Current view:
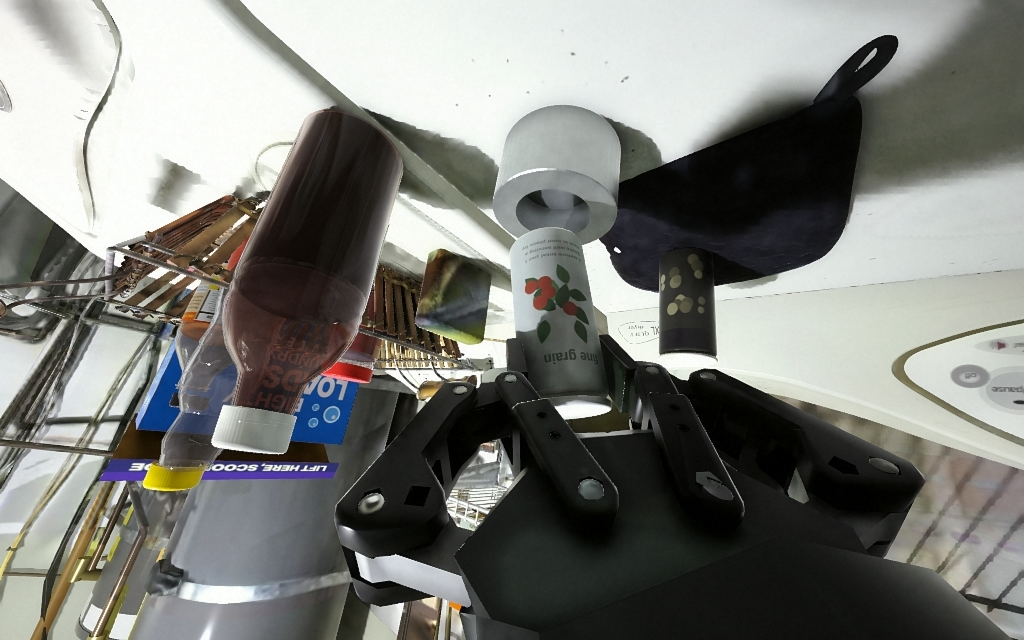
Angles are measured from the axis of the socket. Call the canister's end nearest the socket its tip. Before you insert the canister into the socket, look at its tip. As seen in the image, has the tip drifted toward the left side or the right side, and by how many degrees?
The left side, 12 degrees
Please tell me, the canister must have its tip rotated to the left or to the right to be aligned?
To the right.
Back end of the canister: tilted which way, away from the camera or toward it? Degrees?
Toward the camera, 5°
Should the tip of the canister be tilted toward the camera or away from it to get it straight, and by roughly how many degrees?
Toward the camera, 5°
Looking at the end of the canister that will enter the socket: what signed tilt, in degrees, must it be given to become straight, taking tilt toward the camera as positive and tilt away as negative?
5°
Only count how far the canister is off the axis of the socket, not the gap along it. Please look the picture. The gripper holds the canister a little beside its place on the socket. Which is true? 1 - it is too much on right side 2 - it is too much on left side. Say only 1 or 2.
2
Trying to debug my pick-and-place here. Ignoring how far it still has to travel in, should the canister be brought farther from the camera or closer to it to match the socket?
Farther
